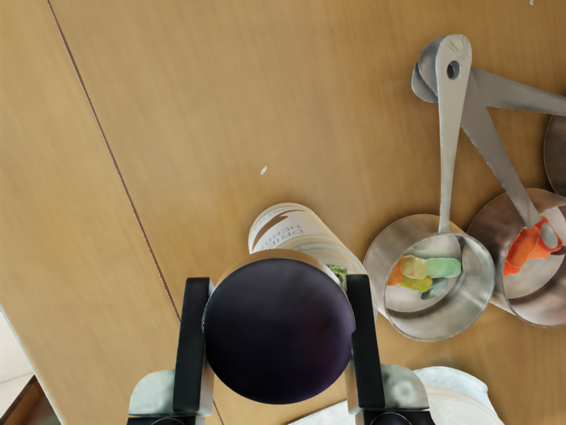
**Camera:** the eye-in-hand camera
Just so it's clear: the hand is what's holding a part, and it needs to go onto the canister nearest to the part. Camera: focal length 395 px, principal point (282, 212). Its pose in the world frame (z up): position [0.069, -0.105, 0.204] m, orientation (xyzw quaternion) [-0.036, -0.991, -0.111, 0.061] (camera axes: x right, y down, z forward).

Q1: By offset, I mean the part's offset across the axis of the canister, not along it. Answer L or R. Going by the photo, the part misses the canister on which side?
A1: L
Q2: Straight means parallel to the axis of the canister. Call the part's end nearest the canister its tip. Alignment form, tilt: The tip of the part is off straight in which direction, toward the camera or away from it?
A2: The tip is off straight by 6° away from the camera.
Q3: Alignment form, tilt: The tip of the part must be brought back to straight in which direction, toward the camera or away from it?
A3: The tip must be brought back 6° toward the camera.
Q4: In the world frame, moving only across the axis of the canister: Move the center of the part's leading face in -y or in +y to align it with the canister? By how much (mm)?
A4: 3 mm +y
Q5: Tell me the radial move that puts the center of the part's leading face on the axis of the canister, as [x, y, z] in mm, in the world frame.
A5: [-15.0, 3.2, 0.0]
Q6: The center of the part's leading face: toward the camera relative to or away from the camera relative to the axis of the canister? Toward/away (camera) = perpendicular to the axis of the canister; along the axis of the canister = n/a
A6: Toward
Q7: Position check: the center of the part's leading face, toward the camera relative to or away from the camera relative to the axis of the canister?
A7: Toward
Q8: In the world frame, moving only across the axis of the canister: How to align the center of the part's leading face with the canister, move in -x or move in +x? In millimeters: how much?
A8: 15 mm -x
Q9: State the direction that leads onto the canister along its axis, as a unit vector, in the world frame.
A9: [0.00, 0.00, -1.00]
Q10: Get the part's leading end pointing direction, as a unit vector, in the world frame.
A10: [-0.12, 0.08, -0.99]
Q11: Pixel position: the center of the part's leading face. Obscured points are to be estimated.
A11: (278, 317)
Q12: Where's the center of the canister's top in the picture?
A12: (322, 313)
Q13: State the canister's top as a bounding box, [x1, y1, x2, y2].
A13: [265, 259, 377, 364]
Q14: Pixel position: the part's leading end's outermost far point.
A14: (301, 379)
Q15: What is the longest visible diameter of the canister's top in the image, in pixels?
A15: 117
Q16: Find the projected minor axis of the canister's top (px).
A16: 103
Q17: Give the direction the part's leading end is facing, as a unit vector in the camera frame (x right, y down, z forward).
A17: [0.00, -0.15, 0.99]
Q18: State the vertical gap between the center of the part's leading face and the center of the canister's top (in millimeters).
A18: 5
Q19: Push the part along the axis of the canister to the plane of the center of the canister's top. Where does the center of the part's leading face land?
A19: (276, 309)
